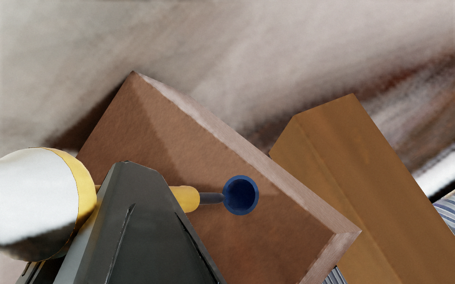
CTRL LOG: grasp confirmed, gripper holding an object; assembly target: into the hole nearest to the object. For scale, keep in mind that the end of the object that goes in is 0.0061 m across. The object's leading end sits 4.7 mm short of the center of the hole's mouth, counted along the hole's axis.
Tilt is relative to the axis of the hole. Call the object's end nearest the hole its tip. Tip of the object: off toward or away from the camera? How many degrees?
Away, 2°
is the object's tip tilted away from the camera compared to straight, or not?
yes
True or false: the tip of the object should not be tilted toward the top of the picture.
True
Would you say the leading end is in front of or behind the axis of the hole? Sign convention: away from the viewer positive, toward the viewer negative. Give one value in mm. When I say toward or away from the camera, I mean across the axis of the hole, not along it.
+2
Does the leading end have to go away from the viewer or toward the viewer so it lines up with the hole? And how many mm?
2 mm toward
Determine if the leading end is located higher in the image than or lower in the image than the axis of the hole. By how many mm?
1 mm lower
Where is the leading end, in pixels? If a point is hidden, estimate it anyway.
(224, 197)
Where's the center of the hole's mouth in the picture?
(240, 195)
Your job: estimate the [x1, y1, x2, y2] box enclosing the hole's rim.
[225, 178, 255, 211]
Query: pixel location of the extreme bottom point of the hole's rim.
(238, 211)
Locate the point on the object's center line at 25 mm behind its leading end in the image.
(180, 199)
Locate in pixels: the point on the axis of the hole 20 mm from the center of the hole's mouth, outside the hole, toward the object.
(206, 192)
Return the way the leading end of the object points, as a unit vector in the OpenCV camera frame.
[0.39, 0.09, 0.92]
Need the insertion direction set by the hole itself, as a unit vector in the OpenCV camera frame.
[0.42, 0.13, 0.90]
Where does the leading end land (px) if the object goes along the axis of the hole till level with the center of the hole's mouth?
(231, 198)
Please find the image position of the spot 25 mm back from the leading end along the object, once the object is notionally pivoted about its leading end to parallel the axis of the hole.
(177, 194)
